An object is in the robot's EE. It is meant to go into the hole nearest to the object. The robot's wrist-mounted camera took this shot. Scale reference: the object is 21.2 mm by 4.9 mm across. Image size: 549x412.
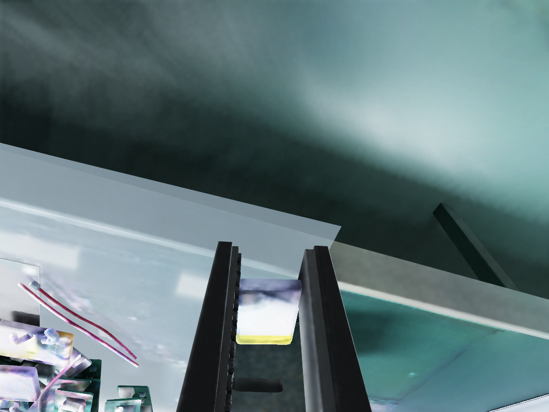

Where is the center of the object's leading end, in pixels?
[263, 340]
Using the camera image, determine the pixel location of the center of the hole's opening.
[257, 385]
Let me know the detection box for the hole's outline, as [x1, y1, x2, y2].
[231, 377, 284, 392]
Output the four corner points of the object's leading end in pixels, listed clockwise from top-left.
[236, 334], [290, 335], [291, 346], [235, 345]
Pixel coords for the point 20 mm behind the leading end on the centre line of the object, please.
[267, 307]
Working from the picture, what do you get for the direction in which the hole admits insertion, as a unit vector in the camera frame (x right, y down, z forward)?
[-0.10, 0.82, 0.56]
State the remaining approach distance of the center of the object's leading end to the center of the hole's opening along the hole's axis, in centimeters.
2.61 cm
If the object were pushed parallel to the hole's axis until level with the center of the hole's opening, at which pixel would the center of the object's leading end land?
[258, 377]
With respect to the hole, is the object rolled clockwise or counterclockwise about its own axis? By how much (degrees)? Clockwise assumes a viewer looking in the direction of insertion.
2 degrees counterclockwise
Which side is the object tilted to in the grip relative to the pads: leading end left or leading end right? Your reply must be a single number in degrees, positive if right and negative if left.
0
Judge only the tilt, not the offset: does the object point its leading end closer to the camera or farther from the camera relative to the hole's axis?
farther
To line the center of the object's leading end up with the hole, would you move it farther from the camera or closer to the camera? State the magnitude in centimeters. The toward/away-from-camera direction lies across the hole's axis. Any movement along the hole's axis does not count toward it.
0.34 cm closer
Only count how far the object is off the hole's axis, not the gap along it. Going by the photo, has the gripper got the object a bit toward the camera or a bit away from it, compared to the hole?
A bit away from the camera, 3.4 mm.
